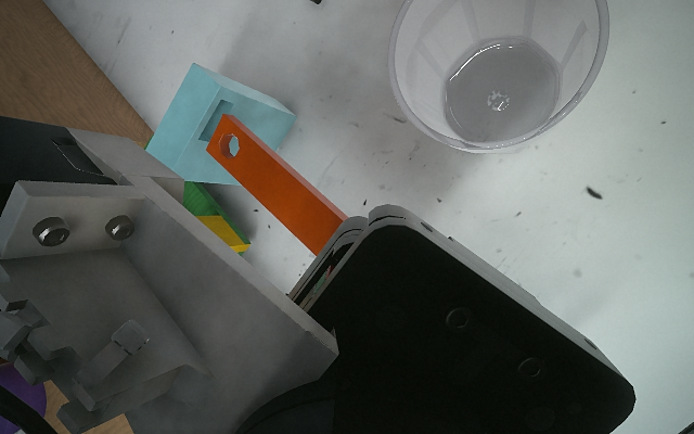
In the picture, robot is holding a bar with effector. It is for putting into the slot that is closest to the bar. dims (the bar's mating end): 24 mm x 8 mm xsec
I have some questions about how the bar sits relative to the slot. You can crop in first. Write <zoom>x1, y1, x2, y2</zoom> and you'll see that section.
<zoom>140, 20, 350, 230</zoom>
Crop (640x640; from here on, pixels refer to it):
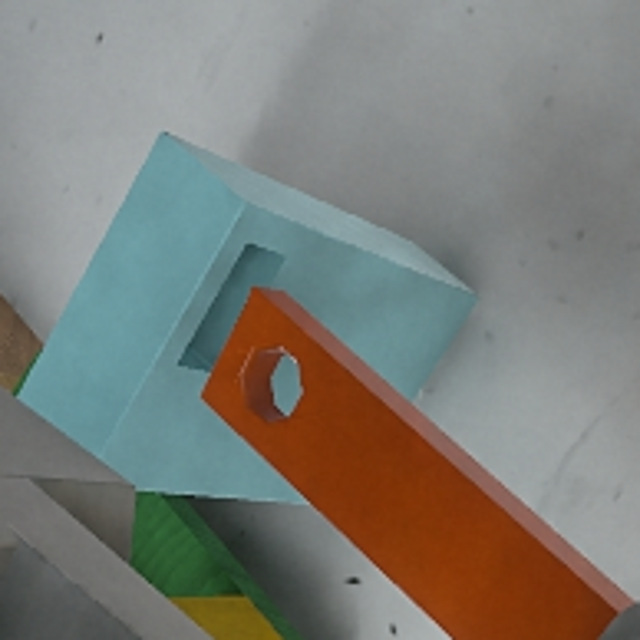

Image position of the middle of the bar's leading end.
(241, 344)

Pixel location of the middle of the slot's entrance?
(231, 310)

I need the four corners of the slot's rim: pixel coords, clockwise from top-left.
(247, 241), (287, 256), (217, 374), (175, 365)

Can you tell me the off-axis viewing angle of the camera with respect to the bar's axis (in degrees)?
52°

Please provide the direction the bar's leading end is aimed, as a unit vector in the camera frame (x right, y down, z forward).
[-0.71, -0.63, 0.30]

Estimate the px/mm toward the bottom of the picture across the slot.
5.3

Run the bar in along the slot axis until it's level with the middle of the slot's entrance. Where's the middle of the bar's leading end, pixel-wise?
(204, 310)

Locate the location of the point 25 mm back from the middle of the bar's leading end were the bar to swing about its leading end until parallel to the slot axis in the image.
(330, 424)

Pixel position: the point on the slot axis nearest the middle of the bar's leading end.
(268, 343)

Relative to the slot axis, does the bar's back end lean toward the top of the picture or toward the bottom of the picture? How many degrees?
0°

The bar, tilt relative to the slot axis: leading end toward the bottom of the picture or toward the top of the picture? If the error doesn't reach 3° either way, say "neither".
neither

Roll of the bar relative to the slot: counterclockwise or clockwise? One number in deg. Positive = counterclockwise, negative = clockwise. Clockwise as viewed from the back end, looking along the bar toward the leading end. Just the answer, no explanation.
6

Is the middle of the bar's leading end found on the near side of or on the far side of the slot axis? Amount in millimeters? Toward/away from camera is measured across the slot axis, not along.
Near side, 5.5 mm

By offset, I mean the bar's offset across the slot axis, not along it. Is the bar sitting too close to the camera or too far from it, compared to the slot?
Too close

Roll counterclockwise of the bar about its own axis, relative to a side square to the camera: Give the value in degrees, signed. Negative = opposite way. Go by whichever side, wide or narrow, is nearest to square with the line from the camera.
26
